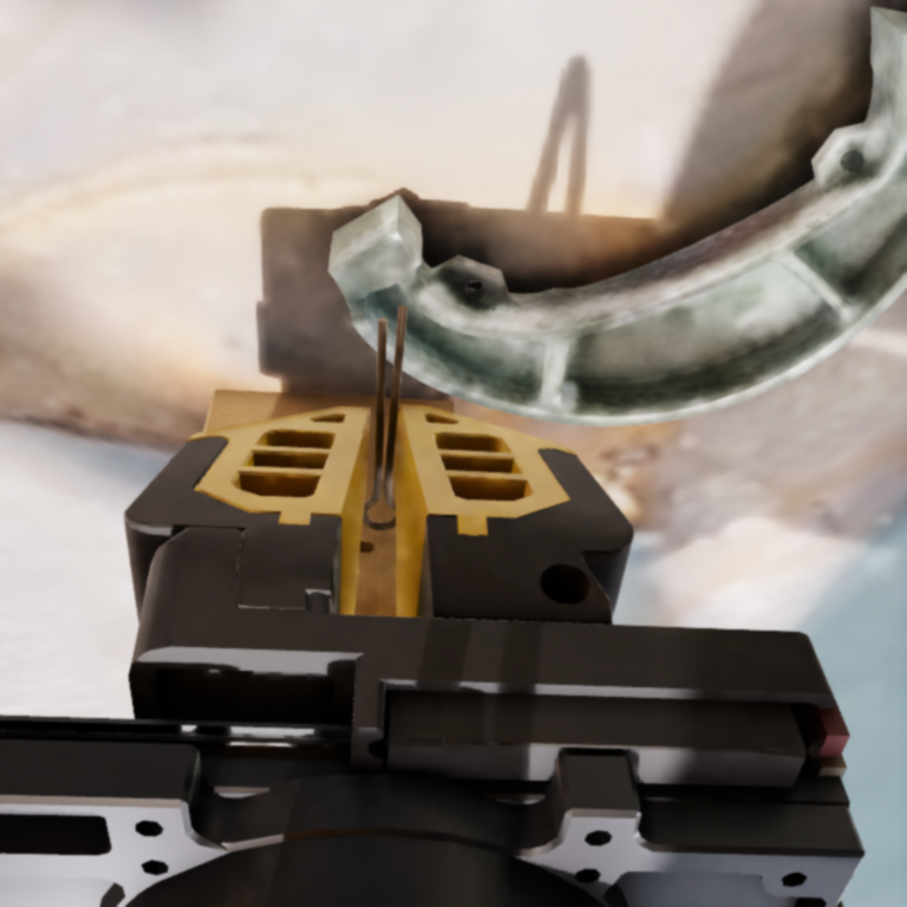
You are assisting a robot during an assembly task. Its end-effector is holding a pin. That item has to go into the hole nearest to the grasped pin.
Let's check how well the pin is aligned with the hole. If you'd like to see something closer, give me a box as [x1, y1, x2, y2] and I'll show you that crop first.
[280, 390, 450, 560]
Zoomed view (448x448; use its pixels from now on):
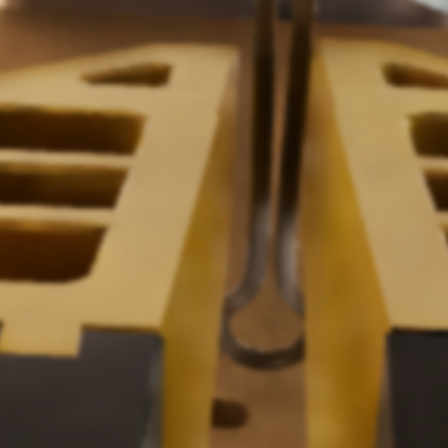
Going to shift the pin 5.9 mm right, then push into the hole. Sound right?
No. That move goes the wrong way. Move the pin 5.9 mm left. Then slide it straight in.
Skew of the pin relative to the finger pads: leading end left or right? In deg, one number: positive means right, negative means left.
0
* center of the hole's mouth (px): (182, 411)
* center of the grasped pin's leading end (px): (264, 368)
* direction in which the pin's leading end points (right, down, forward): [-0.08, 0.79, 0.61]
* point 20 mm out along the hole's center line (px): (187, 203)
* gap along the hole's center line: 4.6 mm
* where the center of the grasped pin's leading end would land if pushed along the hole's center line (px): (262, 413)
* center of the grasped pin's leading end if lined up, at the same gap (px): (183, 366)
